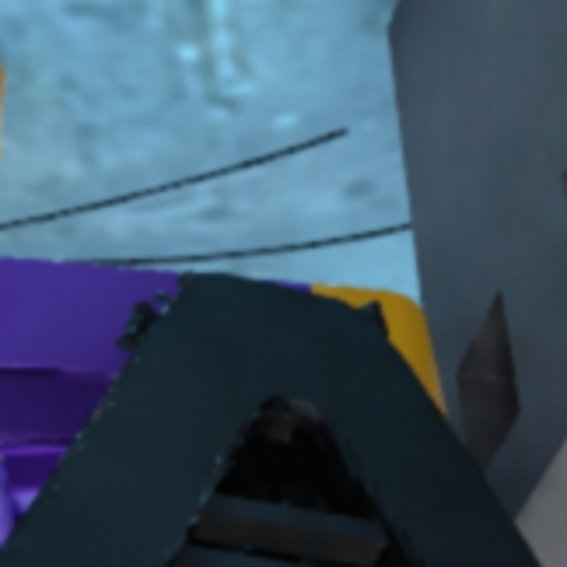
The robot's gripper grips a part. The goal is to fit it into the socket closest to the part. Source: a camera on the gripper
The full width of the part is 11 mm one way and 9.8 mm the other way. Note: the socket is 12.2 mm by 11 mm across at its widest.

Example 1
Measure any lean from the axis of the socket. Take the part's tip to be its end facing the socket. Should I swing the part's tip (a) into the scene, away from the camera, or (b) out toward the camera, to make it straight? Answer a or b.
b

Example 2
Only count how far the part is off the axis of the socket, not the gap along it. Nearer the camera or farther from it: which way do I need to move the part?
Nearer the camera.

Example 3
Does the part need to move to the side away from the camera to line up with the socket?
No

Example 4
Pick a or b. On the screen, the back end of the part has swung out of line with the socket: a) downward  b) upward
a
